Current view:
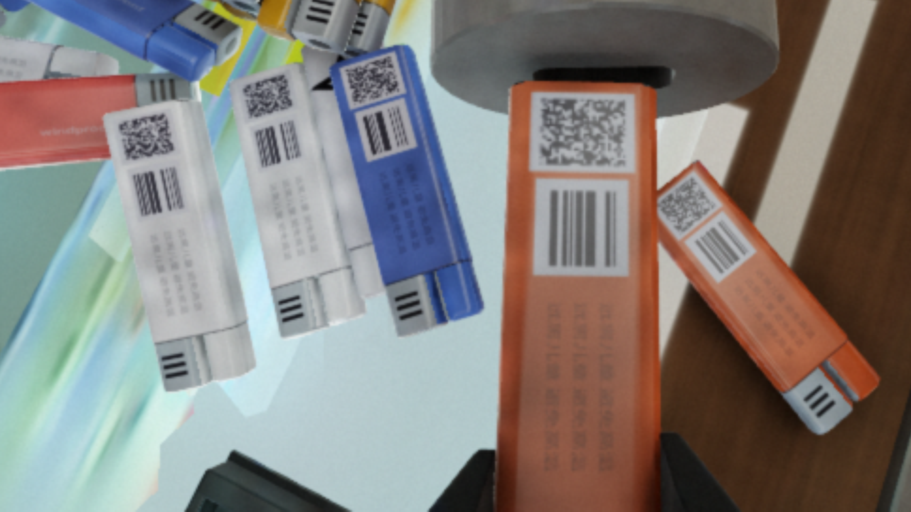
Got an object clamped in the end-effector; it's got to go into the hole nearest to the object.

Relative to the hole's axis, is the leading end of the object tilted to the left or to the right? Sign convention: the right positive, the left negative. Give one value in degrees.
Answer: +1

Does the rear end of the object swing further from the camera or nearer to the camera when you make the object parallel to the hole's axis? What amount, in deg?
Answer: 2° further

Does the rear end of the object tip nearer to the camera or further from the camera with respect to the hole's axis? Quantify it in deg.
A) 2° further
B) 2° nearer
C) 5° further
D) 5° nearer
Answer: B

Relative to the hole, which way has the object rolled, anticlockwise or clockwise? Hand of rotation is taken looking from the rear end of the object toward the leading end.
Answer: clockwise

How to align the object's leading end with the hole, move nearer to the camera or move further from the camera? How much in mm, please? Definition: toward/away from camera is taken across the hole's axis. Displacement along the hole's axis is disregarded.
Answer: 8.6 mm further

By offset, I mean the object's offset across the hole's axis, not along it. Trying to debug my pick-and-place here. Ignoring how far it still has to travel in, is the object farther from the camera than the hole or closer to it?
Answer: Closer
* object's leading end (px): (582, 93)
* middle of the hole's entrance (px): (603, 79)
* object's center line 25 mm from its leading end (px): (580, 236)
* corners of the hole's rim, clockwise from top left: (530, 68), (678, 65), (669, 89), (536, 91)
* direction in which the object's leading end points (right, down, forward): [0.01, -0.97, 0.23]
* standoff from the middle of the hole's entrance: 5.4 mm
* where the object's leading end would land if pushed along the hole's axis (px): (582, 63)
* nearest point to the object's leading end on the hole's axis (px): (604, 106)
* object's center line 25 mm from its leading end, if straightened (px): (584, 236)
